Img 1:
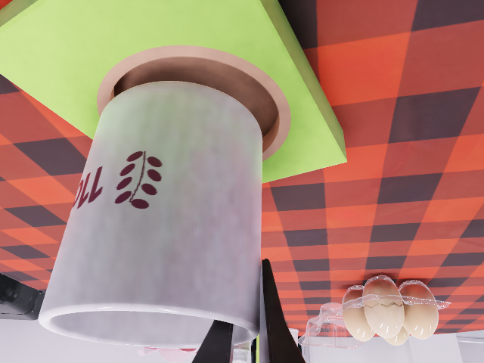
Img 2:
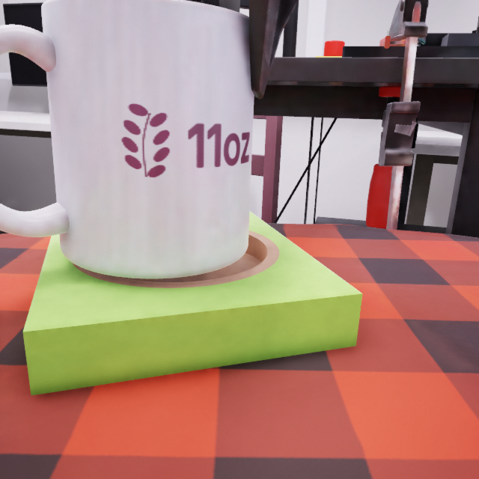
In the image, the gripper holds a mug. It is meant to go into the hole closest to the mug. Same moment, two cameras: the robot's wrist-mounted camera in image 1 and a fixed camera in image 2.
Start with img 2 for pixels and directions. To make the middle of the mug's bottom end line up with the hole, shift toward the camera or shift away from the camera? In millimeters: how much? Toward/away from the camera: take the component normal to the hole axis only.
Away, 4.9 mm

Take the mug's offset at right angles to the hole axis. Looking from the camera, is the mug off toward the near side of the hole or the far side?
Near side

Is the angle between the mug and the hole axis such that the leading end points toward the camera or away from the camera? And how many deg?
Away, 1 degree

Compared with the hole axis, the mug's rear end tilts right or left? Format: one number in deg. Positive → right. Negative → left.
1

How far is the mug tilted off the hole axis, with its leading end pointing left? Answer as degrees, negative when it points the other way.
1
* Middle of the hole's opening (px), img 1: (195, 124)
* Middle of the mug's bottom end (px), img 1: (183, 137)
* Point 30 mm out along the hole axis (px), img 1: (188, 173)
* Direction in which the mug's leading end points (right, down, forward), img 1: [0.02, -0.85, 0.53]
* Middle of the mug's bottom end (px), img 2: (158, 247)
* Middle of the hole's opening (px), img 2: (178, 247)
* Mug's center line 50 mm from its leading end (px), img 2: (157, 136)
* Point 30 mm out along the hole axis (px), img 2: (177, 185)
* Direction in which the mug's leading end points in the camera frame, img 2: [-0.05, 0.95, 0.31]
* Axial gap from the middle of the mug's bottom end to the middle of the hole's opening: 2.3 mm
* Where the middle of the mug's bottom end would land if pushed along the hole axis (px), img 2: (158, 251)
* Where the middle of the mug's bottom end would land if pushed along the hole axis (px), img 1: (183, 133)

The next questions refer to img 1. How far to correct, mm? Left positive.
-5.1 mm

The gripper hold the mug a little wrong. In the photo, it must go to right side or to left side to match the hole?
Right side
